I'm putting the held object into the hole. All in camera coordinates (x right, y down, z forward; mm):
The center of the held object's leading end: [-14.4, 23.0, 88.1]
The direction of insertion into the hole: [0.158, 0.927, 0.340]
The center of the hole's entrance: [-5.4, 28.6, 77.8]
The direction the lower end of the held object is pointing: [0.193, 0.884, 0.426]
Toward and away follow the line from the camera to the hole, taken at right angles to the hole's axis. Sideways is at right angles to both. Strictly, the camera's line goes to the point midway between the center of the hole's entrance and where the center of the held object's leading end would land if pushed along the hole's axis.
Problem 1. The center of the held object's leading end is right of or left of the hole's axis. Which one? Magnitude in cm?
0.54 cm left

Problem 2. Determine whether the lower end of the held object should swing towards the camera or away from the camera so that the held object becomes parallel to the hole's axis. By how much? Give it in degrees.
5° towards

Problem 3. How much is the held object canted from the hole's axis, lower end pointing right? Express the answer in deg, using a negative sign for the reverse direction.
3

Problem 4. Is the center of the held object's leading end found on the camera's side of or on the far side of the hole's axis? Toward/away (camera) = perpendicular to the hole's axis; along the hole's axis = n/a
Far side
